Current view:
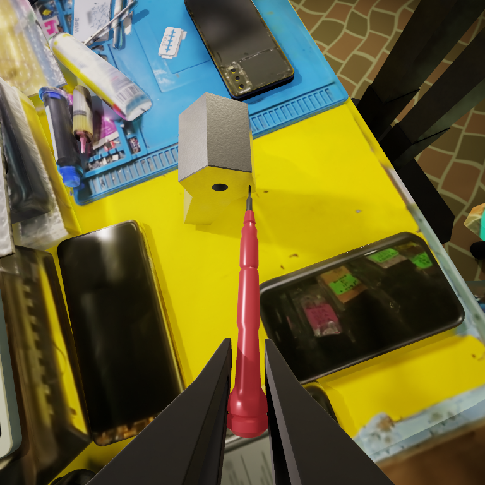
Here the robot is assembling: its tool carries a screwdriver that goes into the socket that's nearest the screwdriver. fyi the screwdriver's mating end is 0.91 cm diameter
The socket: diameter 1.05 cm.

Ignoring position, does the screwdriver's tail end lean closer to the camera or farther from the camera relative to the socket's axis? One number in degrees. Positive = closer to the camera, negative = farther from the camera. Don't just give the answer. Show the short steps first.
If it were straight, the screwdriver would be seen about 63° from end-on
It's seen about 51° from end-on
Its tail end leans 63 - 51 = 12° closer to the camera, so its leading end points farther from the camera
Answer: 12

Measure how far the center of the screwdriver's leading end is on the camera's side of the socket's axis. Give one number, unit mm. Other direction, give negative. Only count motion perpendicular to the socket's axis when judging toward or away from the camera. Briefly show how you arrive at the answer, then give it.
Leading end at (249, 184), socket at (219, 187)
Gap along the axis ≈ 1.5 mm
Pushed straight in, it lands at (249, 182)
Its miss has a component of 3.7 px closer to the camera
Scale that way ≈ 0.75 px/mm
Offset = 3.7 / 0.75 = 4.9 mm
Answer: 4.9

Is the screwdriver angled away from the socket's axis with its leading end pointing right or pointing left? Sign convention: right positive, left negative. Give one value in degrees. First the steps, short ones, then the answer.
Leading end at (249, 184)
50 mm back along its center line: (249, 262)
If it were straight, that would be at (255, 266)
The difference has a component of 7.2 px left
At about 1.84 px/mm, that's 7.2 / 1.84 = 3.9 mm
Its tail end leans asin(3.9 / 50) = 4° that way, so its leading end points right
Answer: 4

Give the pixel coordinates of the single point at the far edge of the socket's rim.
(220, 191)

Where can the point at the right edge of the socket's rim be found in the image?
(228, 187)

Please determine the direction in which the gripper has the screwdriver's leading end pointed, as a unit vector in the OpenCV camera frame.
[0.02, -0.91, 0.41]

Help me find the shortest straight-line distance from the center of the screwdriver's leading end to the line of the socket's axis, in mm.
19.4 mm
